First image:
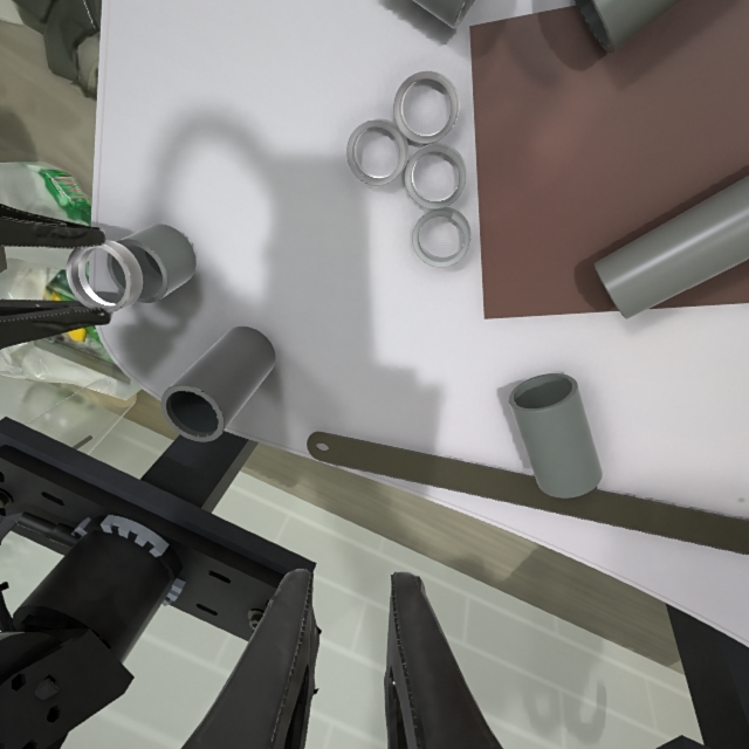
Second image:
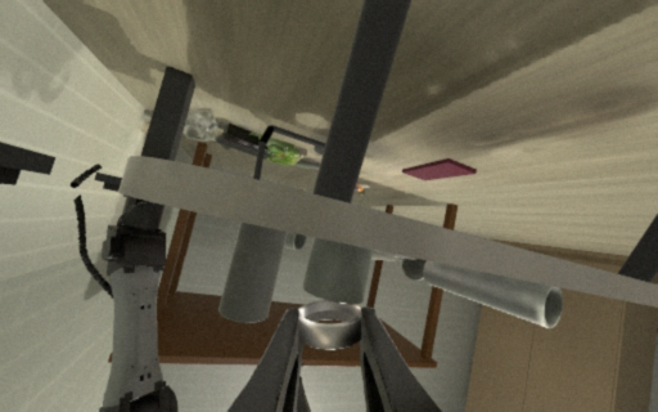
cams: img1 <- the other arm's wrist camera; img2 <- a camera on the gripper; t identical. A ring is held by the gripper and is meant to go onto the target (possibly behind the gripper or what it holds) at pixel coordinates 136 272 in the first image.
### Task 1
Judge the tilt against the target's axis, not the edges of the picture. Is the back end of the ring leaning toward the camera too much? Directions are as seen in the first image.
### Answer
Yes

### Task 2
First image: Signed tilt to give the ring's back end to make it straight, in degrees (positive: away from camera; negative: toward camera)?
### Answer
+9.3°

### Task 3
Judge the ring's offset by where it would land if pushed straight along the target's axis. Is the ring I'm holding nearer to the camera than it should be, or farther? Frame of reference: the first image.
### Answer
It's farther than it should be.

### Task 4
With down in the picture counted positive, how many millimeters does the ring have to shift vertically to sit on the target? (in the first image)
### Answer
3.5 mm

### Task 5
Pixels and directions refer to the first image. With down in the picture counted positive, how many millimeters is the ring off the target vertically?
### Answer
-3.5 mm

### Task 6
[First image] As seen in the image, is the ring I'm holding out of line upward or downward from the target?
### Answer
upward

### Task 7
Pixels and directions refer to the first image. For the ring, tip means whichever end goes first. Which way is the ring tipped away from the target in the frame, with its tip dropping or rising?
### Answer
dropping

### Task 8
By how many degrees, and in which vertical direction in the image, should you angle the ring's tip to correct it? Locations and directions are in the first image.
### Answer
9.5° up

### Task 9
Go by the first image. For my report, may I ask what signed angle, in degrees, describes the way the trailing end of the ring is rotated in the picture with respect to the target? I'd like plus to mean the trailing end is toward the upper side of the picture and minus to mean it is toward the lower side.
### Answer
+9.5°
